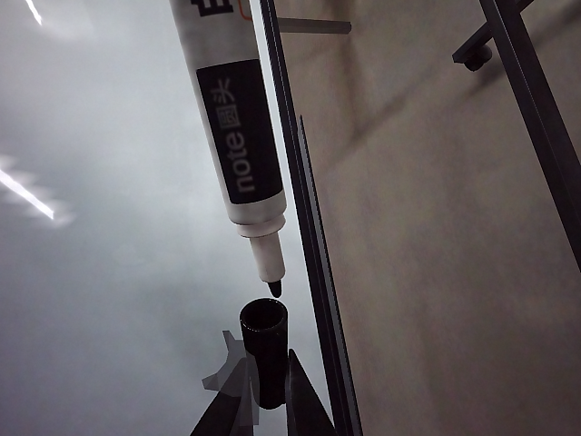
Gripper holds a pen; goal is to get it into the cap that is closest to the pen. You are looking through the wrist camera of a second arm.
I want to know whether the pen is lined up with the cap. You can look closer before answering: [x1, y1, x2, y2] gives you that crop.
[180, 200, 370, 390]
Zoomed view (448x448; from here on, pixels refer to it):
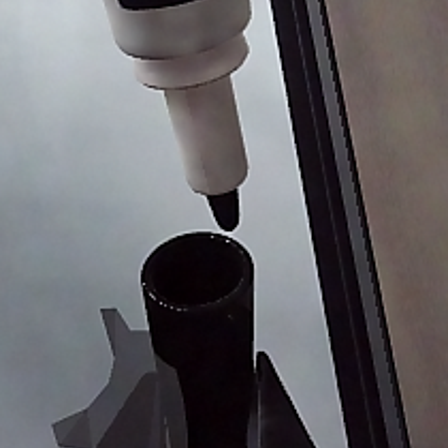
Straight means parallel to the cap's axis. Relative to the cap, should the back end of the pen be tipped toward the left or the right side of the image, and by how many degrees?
Toward the right side, 8.3 degrees
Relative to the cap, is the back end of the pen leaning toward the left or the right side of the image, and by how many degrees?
Toward the left side, 8.3 degrees
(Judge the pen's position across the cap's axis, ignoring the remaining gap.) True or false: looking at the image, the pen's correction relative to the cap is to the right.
False
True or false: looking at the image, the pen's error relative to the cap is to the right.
True
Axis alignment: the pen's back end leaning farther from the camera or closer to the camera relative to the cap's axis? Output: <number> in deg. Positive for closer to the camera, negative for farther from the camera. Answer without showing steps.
-3.5
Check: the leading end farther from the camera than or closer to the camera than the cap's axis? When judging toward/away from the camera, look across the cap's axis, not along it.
Closer
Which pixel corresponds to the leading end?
[230, 229]
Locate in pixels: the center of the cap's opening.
[197, 268]
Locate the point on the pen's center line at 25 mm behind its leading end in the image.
[187, 41]
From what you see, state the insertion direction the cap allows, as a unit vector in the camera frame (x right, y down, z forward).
[0.02, 0.89, 0.45]
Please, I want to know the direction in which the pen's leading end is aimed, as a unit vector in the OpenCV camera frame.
[0.17, 0.90, 0.40]
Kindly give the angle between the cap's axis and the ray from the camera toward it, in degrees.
47.2°
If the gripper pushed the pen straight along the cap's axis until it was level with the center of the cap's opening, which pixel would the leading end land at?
[232, 274]
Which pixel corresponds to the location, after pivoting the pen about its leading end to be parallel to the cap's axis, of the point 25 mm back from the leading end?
[221, 43]
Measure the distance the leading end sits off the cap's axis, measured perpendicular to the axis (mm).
4.6 mm
